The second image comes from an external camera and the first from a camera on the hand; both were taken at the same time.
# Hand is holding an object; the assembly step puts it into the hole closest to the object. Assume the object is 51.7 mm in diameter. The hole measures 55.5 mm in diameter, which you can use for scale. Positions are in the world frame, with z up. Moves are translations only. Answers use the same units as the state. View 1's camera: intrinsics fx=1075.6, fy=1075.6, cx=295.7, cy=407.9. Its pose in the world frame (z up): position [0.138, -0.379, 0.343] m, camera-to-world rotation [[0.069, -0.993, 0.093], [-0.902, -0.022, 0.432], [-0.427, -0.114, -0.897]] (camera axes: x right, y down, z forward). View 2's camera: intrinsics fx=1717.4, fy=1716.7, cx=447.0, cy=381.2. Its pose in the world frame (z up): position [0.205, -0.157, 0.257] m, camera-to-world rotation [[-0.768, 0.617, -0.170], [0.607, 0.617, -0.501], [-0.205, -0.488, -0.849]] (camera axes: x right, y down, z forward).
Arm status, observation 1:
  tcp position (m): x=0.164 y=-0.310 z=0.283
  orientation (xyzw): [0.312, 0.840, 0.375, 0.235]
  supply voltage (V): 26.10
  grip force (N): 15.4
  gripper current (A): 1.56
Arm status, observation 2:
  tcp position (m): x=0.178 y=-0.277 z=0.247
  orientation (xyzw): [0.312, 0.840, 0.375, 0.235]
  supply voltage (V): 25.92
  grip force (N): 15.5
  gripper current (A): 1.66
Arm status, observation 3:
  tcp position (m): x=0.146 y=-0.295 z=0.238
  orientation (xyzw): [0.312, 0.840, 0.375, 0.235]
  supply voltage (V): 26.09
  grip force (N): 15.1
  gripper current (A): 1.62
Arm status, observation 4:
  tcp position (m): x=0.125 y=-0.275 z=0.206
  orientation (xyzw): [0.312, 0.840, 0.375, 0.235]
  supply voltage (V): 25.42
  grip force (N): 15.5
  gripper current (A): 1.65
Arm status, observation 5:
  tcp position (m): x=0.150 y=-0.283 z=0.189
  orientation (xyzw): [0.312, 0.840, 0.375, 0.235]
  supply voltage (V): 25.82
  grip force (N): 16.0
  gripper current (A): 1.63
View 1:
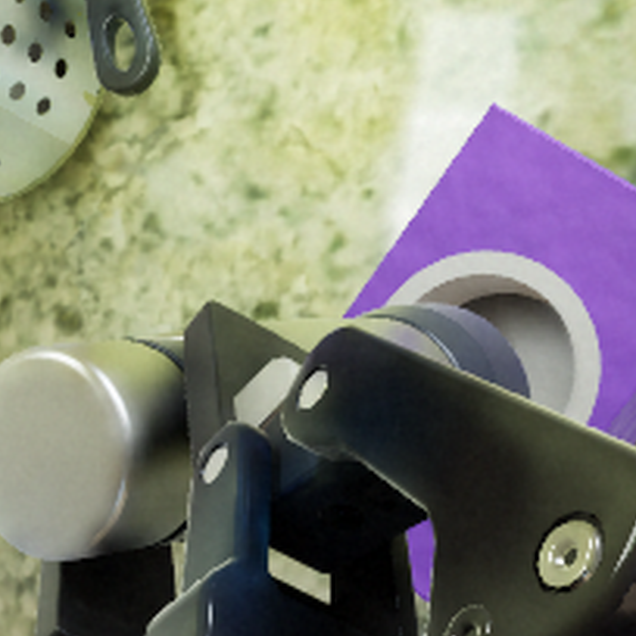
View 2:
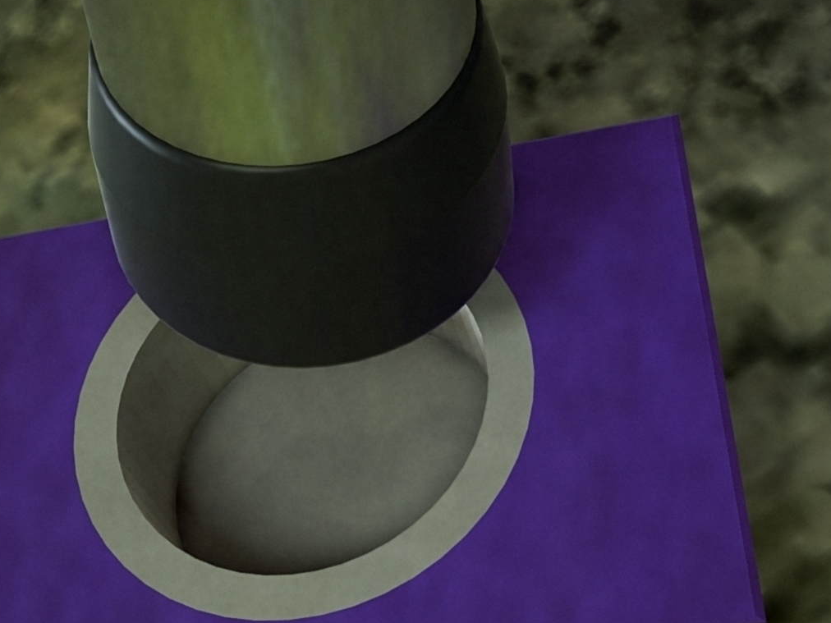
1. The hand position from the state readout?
x=0.150 y=-0.283 z=0.189

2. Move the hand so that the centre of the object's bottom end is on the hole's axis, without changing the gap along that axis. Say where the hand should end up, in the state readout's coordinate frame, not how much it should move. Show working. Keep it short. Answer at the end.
Now at x=0.150 y=-0.283 z=0.189
Move by x=0.014 y=0.000 z=0.000
x: 0.150 + 0.014 = 0.164
y: -0.283 + 0.000 = -0.283
z: 0.189 + 0.000 = 0.189
=> x=0.164 y=-0.283 z=0.189

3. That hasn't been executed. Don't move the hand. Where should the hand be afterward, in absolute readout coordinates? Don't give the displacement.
x=0.150 y=-0.283 z=0.189
